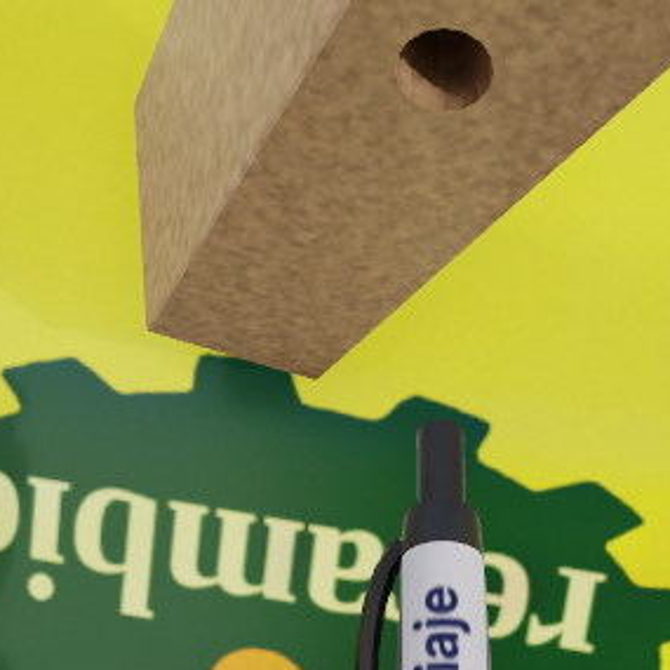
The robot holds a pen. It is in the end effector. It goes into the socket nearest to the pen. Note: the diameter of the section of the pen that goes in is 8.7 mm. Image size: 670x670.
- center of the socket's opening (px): [444, 72]
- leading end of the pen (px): [440, 434]
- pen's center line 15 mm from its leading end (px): [442, 562]
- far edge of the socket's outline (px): [444, 111]
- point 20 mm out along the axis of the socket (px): [444, 303]
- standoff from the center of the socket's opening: 28.8 mm
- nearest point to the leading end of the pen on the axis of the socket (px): [444, 399]
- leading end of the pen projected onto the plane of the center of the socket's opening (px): [440, 141]

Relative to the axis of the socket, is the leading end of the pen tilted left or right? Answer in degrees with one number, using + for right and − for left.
-1

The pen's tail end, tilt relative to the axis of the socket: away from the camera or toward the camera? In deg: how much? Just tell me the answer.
14° toward

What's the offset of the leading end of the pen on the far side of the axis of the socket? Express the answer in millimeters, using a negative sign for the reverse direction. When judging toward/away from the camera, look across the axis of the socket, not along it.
8.8

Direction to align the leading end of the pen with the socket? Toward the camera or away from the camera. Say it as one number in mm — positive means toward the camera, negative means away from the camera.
8.8
